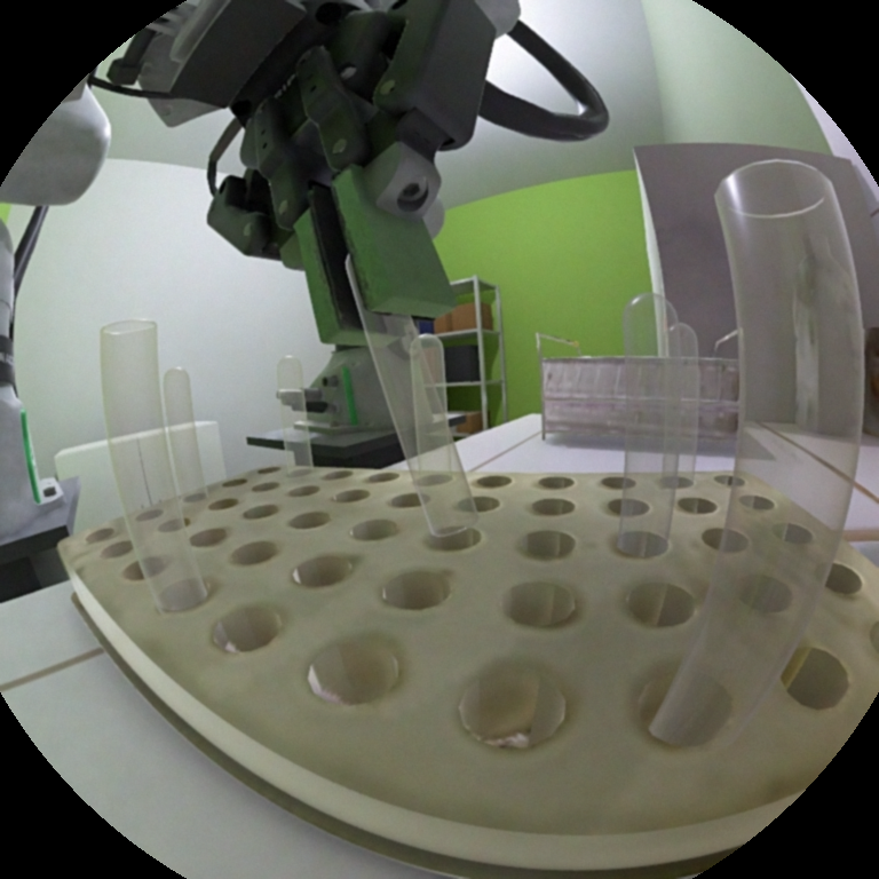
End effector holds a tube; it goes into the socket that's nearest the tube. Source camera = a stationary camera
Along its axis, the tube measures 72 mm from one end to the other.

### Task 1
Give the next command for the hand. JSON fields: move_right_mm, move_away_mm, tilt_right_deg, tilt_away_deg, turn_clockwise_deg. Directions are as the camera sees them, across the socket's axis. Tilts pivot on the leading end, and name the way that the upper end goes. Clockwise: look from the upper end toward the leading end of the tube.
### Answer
{"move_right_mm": -0.3, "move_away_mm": 0.1, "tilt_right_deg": 15, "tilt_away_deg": -10, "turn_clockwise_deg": 0}
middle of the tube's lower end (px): x=455, y=527
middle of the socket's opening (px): x=455, y=537
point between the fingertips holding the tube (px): x=388, y=321
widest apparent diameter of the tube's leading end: 50 px
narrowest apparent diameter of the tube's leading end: 12 px
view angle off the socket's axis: 64°
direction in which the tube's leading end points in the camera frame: [0.32, 0.95, 0.00]
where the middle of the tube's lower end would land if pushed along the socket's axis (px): x=456, y=537
